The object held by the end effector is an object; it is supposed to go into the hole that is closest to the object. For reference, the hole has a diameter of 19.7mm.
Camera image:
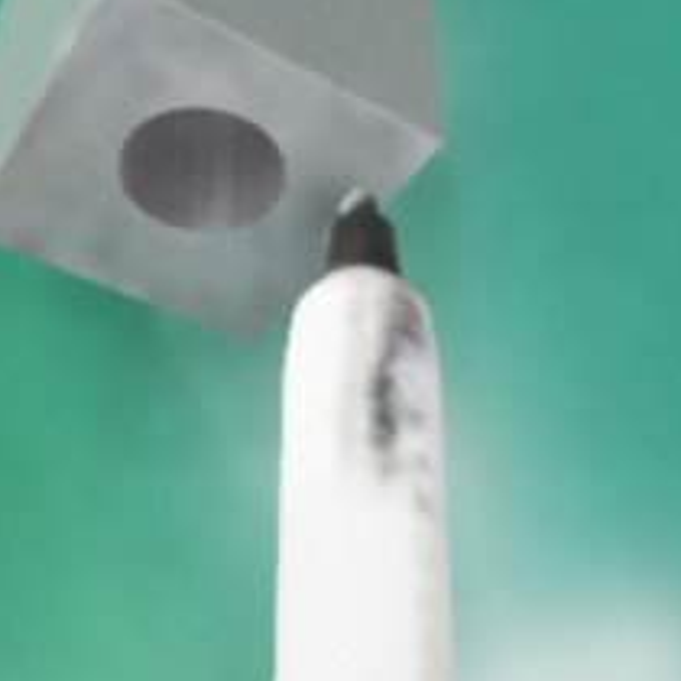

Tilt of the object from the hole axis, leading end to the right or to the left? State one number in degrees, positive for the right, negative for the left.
1
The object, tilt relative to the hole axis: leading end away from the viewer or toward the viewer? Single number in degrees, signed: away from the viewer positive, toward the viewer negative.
1
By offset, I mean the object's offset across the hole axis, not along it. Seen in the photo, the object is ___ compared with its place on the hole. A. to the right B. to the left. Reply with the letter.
A
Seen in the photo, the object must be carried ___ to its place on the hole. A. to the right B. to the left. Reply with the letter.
B
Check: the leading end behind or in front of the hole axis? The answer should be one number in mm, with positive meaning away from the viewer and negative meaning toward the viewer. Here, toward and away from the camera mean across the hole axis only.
-1.5
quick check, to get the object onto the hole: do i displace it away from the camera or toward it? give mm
away from the camera, 1.5 mm
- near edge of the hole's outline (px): [198, 107]
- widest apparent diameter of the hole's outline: 170 px
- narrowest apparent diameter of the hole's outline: 124 px
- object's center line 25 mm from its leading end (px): [362, 364]
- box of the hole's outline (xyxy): [118, 107, 287, 232]
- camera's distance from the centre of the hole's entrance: 15.9 cm
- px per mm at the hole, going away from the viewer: 6.3
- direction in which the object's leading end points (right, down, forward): [-0.01, -0.86, 0.51]
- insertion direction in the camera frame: [-0.02, -0.87, 0.50]
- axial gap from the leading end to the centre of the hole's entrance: 4.2 mm
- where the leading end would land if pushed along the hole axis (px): [359, 167]
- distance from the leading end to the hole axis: 18.4 mm
